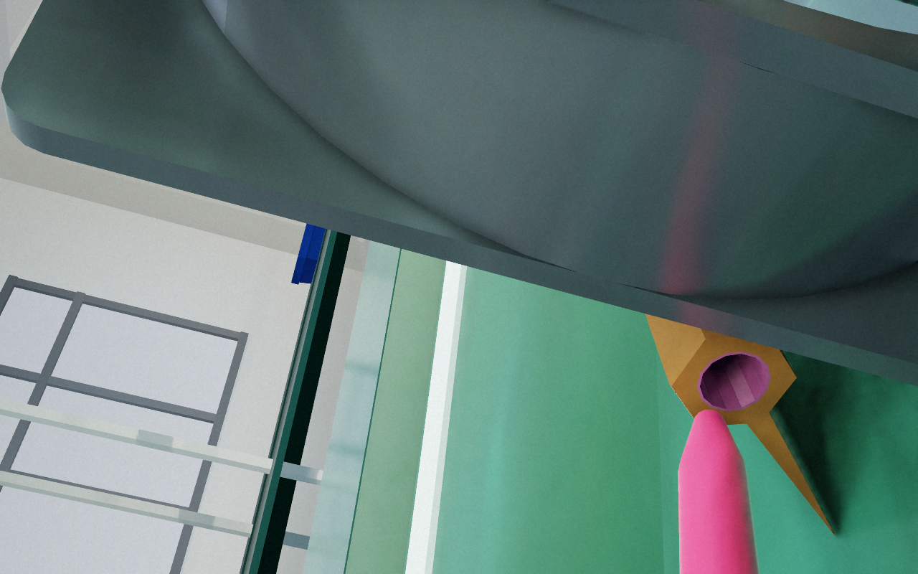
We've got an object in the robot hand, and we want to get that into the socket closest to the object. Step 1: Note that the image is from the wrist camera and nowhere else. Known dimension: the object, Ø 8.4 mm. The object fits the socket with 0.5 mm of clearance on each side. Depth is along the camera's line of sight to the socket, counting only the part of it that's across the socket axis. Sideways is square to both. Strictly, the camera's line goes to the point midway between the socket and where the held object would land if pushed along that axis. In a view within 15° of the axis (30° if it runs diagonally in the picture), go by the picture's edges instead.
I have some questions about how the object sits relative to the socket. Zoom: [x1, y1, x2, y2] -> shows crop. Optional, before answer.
[570, 260, 880, 570]
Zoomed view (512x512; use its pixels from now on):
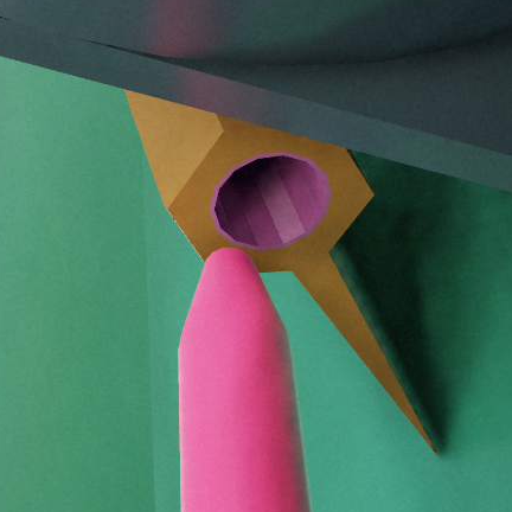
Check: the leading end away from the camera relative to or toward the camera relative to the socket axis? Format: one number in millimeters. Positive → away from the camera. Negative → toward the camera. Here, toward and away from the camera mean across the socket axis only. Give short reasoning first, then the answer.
Leading end at (229, 268), socket at (270, 201)
Gap along the axis ≈ 5.3 mm
Pushed straight in, it lands at (214, 229)
Its miss has a component of 6.3 px away from the camera
Scale that way ≈ 9.37 px/mm
Offset = 6.3 / 9.37 = 0.7 mm
Answer: 0.7
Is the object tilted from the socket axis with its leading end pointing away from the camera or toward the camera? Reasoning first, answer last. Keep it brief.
Leading end at (229, 268)
20 mm back along its center line: (240, 421)
If it were straight, that would be at (296, 442)
The difference has a component of 33.4 px toward the camera
At about 10.29 px/mm, that's 33.4 / 10.29 = 3.2 mm
Its rear end leans asin(3.2 / 20) = 9° that way, so its leading end points away from the camera
Answer: Away
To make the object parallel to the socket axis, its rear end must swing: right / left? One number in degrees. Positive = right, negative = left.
9
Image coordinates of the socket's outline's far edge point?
(286, 242)
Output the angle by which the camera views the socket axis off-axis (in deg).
39
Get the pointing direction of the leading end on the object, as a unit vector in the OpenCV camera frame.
[0.19, -0.42, 0.89]
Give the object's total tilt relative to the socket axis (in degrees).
13
